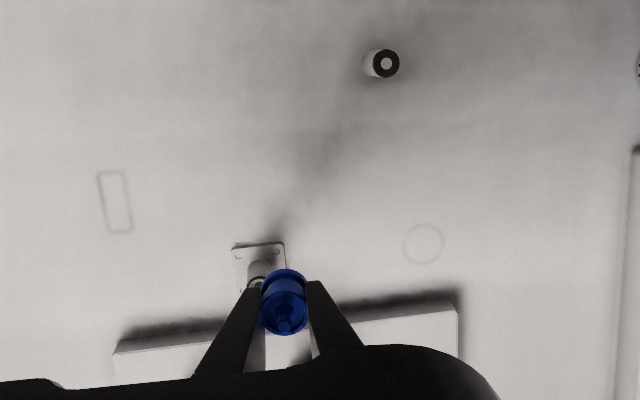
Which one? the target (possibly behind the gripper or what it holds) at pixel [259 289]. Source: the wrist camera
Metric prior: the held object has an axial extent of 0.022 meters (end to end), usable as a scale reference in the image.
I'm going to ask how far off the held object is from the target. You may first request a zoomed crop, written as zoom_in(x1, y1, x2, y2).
zoom_in(230, 220, 370, 360)
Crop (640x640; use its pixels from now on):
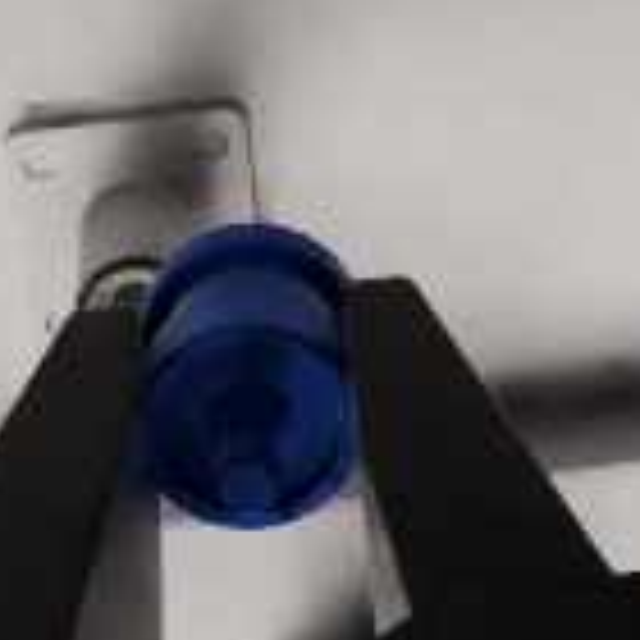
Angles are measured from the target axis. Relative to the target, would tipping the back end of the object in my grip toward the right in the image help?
Yes
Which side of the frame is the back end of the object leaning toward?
Left
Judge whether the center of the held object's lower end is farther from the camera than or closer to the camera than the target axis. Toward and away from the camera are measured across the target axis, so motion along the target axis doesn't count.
Closer
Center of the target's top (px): (136, 318)
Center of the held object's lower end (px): (252, 324)
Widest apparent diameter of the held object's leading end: 226 px
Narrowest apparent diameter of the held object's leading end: 207 px
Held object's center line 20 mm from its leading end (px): (248, 471)
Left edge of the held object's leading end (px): (139, 329)
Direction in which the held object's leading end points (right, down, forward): [-0.05, -0.25, 0.97]
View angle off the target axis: 24°
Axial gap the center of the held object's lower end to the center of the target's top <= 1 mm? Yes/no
No
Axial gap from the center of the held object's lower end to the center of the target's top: 6.5 mm
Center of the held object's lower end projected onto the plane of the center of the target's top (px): (248, 284)
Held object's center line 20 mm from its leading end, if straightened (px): (268, 471)
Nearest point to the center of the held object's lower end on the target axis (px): (136, 360)
